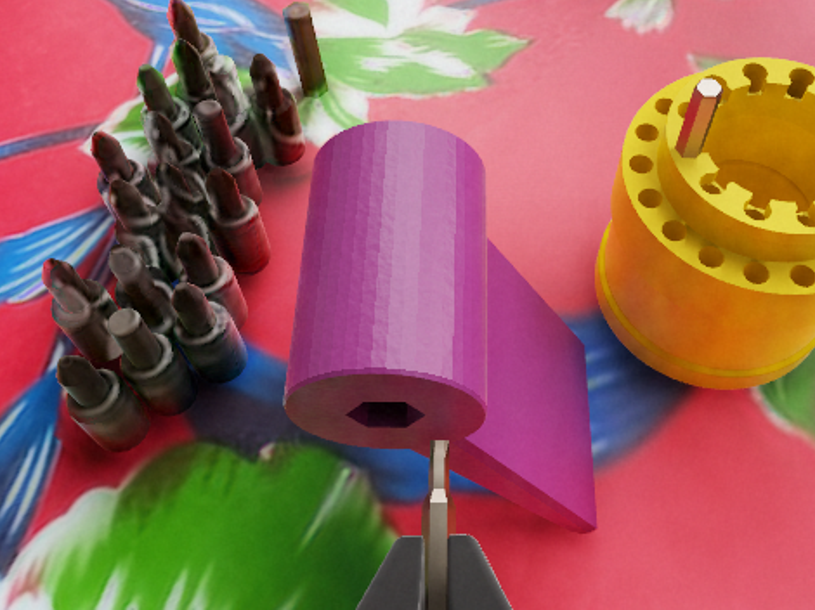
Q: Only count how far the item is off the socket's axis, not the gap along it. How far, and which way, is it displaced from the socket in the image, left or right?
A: 7.4 mm right

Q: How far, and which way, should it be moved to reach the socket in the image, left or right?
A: 7.4 mm left

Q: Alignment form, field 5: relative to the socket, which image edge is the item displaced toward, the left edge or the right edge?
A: Right edge

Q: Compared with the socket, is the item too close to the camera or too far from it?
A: Too far

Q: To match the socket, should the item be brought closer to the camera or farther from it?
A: Closer
